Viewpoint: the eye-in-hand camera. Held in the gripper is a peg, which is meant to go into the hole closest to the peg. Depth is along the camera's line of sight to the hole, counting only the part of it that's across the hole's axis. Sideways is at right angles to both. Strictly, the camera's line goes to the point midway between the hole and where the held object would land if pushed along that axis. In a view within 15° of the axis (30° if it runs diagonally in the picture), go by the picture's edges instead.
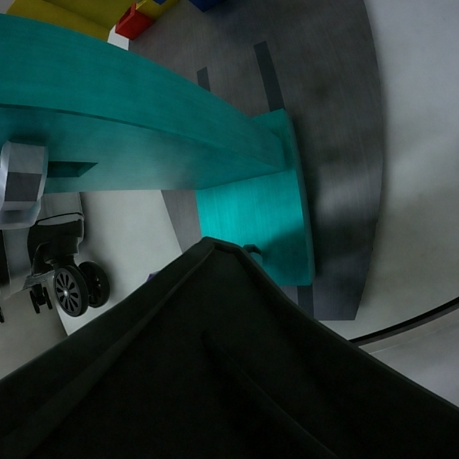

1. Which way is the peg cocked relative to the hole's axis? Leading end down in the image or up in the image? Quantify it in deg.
Can't tell exactly from this view: somewhere between 7° up and 21° down. A closer look or another angle would help.
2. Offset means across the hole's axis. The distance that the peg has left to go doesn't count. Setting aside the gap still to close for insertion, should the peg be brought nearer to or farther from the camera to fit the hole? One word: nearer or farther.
farther
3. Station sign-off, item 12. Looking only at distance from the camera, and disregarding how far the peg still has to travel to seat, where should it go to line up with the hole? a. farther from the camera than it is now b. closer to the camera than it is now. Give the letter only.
a
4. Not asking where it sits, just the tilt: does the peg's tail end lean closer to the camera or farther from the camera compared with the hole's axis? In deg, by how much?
Can't tell exactly from this view: probably between 14° closer and 14° farther. A closer look or another angle would help.
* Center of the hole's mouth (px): (250, 256)
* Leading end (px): (257, 259)
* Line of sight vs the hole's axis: 29°
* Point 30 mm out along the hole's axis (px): (213, 277)
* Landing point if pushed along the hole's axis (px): (257, 258)
